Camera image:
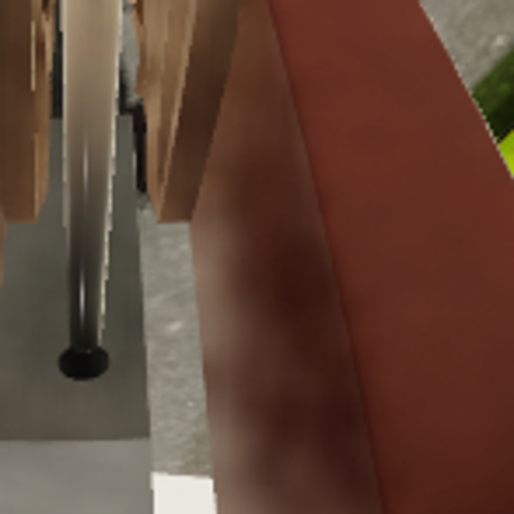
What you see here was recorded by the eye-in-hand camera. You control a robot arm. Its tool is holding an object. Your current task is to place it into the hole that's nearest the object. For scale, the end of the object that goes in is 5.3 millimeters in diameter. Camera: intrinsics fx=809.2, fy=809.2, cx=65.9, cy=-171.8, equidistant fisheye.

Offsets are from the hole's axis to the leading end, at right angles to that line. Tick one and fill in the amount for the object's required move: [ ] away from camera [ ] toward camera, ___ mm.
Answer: Away from camera, 1 mm

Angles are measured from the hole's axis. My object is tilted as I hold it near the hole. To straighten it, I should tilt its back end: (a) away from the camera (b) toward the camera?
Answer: a

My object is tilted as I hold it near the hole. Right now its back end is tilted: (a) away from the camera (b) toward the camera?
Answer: b

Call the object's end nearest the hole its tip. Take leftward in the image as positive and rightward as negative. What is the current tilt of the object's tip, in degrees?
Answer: 5°
